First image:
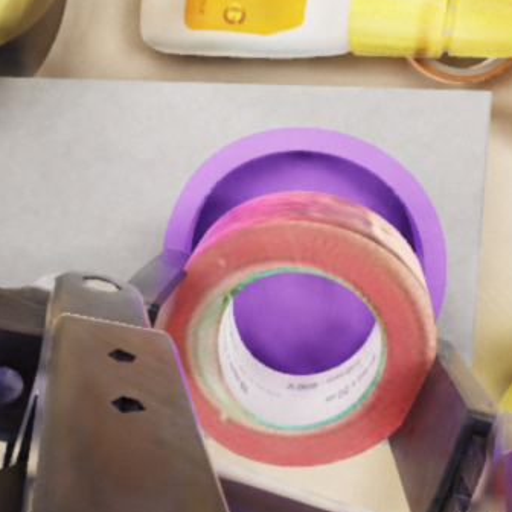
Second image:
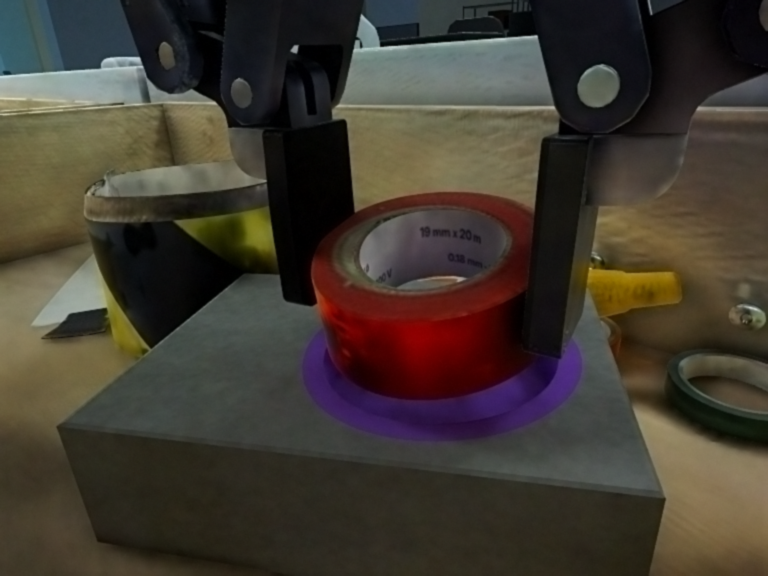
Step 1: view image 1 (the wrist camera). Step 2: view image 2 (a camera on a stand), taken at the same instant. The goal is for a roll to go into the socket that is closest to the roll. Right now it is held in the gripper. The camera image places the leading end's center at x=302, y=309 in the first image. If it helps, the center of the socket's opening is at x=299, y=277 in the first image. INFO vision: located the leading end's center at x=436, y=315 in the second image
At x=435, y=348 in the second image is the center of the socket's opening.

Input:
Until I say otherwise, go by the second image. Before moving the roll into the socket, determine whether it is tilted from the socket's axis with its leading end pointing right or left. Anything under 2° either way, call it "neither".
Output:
right
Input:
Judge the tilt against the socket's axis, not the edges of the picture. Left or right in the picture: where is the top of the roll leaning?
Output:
Left
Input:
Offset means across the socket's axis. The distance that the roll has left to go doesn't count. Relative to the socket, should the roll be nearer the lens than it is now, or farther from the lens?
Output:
Farther
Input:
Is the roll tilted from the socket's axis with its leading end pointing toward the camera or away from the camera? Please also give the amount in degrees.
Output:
away, 11°
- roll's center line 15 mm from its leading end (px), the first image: x=296, y=347
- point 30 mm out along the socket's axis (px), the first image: x=299, y=318
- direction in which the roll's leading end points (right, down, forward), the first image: [0.08, -0.32, 0.94]
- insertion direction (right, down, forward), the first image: [0.02, -0.14, 0.99]
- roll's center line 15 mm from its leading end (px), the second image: x=429, y=257
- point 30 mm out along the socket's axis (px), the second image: x=435, y=225
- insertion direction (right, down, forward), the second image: [0.04, 0.92, 0.39]
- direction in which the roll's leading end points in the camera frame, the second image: [0.14, 0.83, 0.54]
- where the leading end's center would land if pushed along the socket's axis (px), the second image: x=436, y=357
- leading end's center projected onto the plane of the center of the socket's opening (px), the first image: x=301, y=295
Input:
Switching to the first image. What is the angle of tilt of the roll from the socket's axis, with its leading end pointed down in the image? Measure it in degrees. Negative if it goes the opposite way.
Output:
-11
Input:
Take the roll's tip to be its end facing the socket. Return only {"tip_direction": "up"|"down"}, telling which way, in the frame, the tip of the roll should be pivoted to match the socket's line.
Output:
{"tip_direction": "down"}
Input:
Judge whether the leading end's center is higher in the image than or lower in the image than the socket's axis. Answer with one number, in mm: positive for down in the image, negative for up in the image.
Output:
4.2
